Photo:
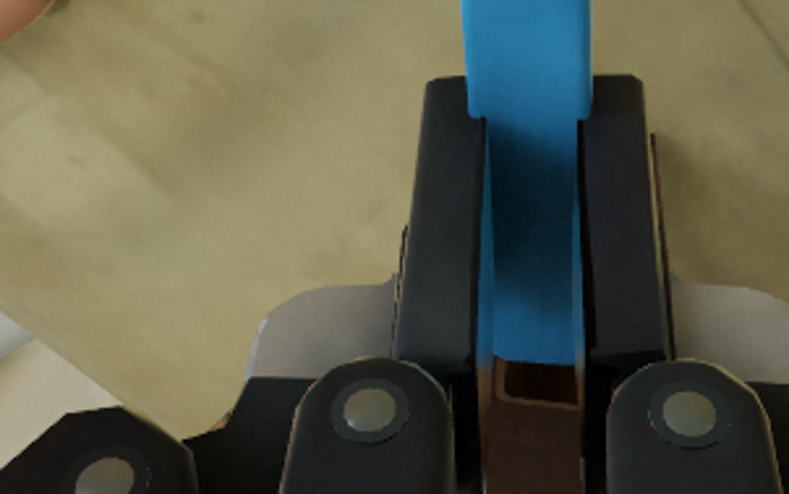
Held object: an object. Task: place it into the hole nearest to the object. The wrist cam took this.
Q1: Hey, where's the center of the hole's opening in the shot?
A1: [556, 369]
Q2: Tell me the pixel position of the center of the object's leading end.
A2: [543, 335]
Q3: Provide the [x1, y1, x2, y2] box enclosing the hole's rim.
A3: [504, 334, 610, 407]
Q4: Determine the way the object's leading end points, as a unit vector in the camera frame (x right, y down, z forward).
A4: [0.07, 0.81, 0.58]
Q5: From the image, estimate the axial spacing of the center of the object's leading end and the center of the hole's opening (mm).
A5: 8.0
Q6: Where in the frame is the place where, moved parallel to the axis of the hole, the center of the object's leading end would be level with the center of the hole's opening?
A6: [532, 379]
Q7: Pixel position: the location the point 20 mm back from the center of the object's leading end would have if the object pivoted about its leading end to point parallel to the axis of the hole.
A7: [573, 212]
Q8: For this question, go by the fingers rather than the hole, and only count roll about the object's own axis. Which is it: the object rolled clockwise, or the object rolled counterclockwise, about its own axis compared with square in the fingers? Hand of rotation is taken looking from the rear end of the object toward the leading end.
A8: Clockwise
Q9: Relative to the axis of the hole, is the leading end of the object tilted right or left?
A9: Right
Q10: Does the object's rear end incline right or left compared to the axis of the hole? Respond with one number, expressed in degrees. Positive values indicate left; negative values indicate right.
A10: 11
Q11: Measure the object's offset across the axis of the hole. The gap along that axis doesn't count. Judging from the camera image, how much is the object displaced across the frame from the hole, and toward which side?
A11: 2.5 mm toward the left
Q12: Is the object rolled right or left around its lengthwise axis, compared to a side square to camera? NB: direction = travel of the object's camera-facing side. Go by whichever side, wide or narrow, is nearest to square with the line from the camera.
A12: Left
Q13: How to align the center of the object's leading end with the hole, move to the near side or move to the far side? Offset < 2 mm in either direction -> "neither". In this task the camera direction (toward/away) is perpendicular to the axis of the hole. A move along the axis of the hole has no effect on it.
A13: Far side
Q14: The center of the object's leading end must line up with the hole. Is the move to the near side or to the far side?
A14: Far side
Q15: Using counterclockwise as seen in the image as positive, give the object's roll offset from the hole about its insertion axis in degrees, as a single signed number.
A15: -6
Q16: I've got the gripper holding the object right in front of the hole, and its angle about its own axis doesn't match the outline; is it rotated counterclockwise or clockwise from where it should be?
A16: It's rotated 6° clockwise from where it should be.
